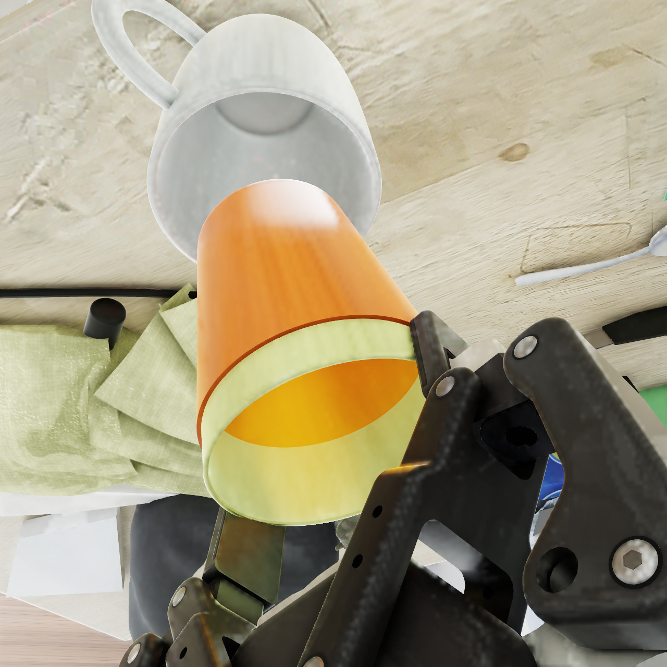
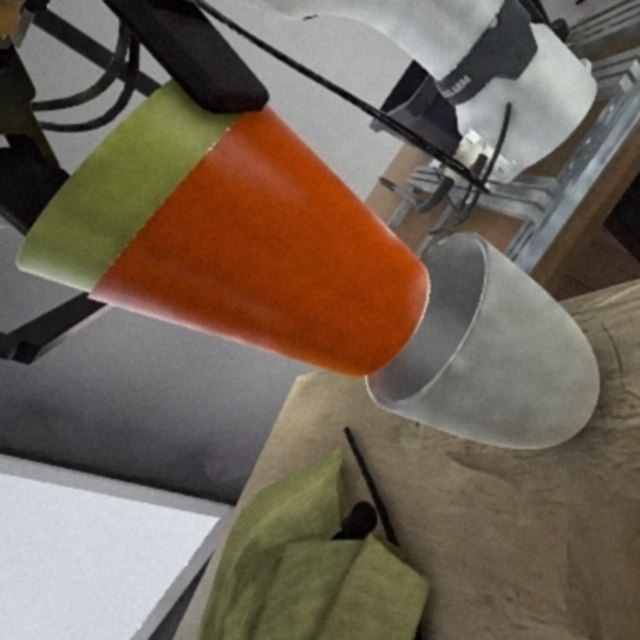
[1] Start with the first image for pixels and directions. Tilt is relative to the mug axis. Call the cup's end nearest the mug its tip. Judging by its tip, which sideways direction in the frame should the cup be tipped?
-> Right
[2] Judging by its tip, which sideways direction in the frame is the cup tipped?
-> Left
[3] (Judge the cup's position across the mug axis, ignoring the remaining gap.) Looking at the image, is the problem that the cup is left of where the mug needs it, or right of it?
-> It's right of it.
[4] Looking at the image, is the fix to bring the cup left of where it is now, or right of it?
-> The fix is to bring it left.
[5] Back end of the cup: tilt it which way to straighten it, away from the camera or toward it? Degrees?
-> Away from the camera, 3°
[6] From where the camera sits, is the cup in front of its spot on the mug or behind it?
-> behind
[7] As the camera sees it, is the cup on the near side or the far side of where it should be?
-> the far side
